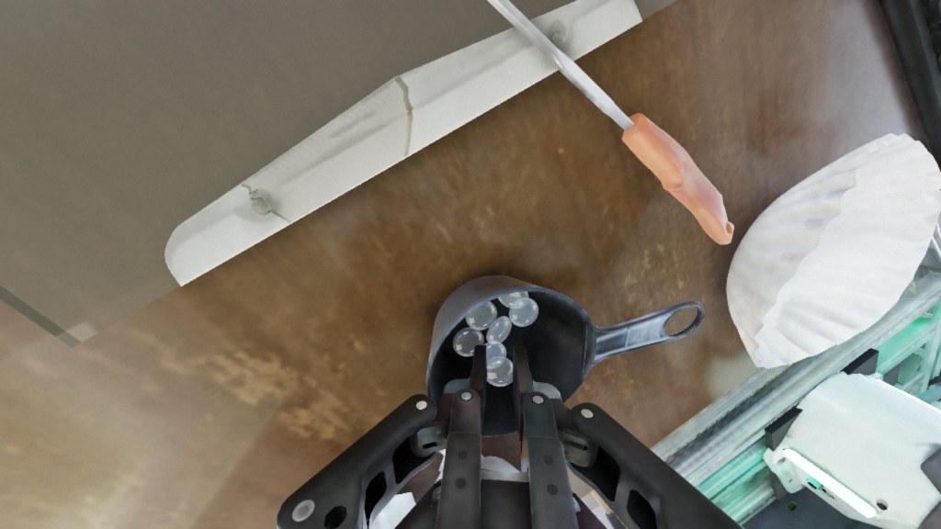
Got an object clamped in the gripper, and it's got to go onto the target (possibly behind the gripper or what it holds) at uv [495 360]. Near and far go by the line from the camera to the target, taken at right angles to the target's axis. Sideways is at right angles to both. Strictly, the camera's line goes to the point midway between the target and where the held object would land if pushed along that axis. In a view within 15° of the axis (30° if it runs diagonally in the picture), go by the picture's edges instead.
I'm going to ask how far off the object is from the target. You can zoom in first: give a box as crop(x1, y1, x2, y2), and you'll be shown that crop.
crop(450, 330, 550, 430)
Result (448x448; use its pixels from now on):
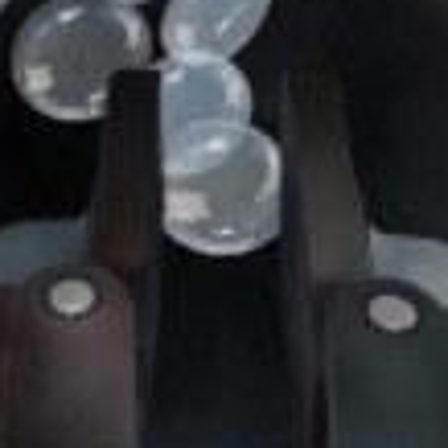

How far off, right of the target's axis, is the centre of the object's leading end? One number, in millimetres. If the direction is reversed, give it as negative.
0

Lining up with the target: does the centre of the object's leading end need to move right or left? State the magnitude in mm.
0 mm

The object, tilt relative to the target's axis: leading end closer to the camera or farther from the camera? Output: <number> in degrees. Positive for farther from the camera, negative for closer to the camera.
11

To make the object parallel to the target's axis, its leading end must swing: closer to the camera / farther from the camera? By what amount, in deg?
closer, 11°

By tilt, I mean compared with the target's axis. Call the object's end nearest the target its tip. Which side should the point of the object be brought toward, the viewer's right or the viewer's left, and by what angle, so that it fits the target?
The viewer's left, 18°

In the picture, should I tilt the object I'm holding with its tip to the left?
Yes

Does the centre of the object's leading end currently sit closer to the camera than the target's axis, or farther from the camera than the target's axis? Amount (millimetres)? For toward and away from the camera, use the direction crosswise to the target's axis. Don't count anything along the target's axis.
0 mm

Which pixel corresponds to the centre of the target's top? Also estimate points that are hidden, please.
[200, 137]

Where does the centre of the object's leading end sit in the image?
[219, 169]

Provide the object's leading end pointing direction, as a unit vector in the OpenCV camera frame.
[0.08, -0.33, 0.94]

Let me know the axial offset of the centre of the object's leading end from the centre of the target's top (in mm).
7 mm

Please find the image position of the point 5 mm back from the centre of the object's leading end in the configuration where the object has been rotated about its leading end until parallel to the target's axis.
[234, 195]

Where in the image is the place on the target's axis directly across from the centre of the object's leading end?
[219, 170]

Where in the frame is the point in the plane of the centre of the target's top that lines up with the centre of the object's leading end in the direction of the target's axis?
[201, 137]
